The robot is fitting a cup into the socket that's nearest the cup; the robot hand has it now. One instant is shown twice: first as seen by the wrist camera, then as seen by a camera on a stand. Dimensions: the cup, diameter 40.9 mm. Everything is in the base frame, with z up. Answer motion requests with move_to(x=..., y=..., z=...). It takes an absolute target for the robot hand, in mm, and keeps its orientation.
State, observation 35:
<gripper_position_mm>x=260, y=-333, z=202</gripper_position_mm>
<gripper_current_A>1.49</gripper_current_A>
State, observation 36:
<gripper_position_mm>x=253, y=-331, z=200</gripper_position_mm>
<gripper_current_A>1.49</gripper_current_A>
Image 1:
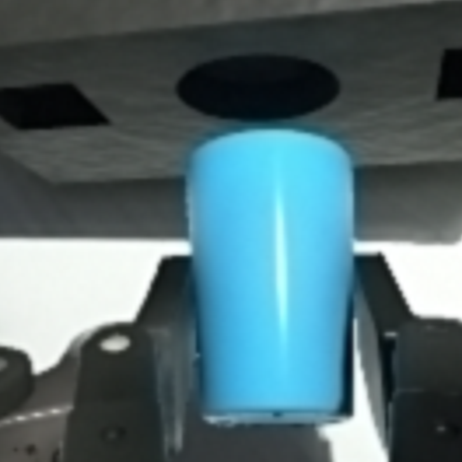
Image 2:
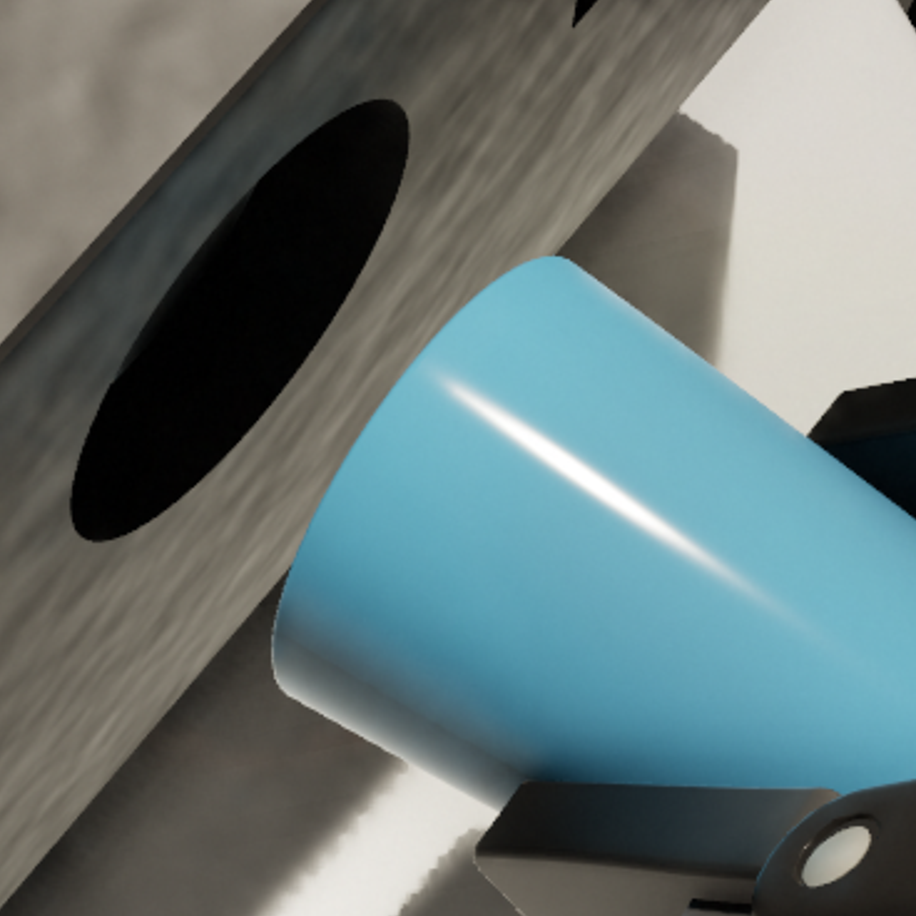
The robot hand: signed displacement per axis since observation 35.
x=-7, y=2, z=-2
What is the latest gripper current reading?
1.49 A
